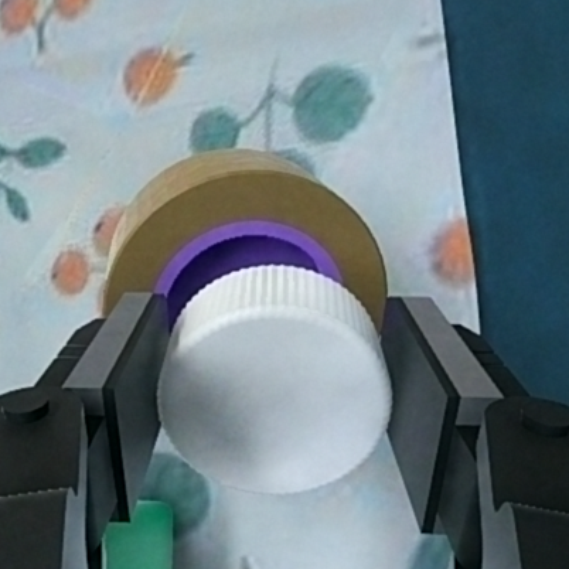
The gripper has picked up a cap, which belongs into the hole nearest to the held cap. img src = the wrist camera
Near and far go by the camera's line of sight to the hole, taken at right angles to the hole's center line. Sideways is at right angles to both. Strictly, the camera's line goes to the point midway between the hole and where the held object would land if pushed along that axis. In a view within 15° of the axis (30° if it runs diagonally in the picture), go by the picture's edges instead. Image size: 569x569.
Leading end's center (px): (272, 362)
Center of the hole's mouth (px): (249, 319)
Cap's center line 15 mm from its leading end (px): (272, 408)
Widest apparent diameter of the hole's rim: 173 px
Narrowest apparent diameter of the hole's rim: 154 px
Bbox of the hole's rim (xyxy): [163, 234, 333, 392]
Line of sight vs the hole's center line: 27°
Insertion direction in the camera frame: [-0.14, -0.49, 0.86]
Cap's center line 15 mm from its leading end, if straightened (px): (290, 404)
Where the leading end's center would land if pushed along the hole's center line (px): (249, 305)

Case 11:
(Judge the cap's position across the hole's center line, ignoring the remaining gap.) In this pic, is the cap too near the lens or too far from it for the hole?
Too near

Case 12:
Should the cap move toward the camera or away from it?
away

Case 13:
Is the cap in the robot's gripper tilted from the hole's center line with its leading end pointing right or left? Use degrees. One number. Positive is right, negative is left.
12

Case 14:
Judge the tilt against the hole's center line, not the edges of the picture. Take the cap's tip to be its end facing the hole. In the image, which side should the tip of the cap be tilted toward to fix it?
Left
